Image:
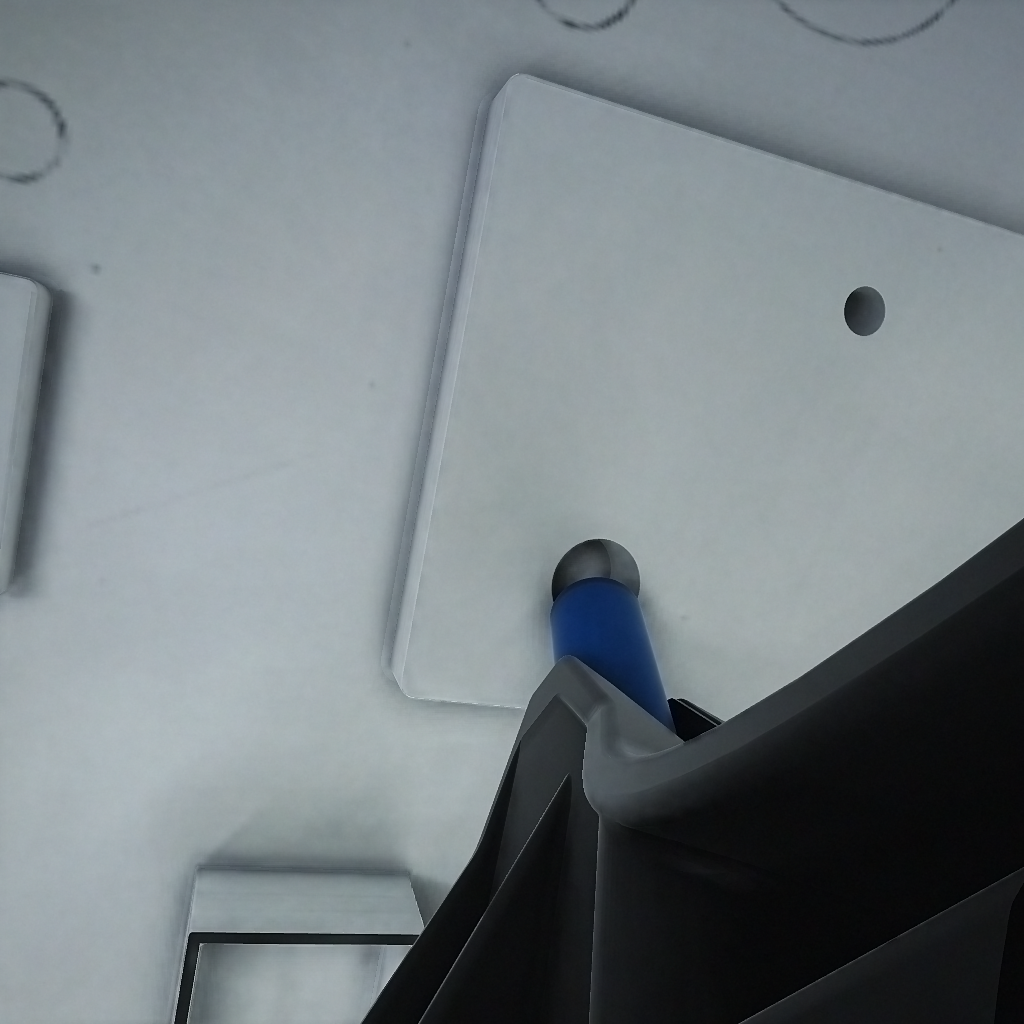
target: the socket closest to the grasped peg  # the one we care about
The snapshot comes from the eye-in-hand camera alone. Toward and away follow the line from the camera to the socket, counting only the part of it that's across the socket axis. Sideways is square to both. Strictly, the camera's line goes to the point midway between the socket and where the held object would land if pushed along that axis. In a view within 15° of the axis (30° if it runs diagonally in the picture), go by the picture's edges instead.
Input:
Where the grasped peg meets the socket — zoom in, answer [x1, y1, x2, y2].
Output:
[510, 510, 730, 730]
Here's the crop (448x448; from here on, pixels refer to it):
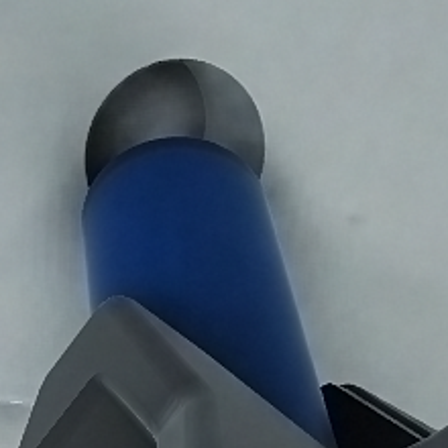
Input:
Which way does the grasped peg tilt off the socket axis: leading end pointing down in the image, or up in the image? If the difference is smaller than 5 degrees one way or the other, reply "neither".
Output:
Up
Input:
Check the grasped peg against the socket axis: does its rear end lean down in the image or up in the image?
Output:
Down
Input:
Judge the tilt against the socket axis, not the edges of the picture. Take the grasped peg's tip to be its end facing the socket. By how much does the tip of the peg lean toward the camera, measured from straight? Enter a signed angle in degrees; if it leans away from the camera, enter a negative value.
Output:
-5°
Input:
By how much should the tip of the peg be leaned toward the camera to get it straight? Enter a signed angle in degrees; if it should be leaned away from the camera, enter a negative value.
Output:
5°
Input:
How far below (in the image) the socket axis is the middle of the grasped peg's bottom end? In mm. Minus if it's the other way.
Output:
4.8
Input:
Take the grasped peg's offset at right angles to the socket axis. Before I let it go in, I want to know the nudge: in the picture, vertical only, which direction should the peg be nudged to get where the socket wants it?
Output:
Up
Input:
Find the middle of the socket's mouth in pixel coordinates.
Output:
(176, 154)
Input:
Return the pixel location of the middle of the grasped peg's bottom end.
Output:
(174, 216)
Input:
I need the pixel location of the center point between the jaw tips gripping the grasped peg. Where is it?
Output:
(195, 379)
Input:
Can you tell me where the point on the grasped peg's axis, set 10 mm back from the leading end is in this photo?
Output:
(185, 280)
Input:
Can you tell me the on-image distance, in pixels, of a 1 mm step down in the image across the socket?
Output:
11.3
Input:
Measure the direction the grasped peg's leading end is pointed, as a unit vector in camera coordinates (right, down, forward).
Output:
[0.00, -0.40, 0.92]
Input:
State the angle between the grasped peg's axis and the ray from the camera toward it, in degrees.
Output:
31
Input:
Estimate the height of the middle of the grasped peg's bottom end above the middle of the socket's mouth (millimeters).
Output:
4.4
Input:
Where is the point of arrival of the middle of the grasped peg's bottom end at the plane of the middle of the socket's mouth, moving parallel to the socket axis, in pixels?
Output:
(156, 205)
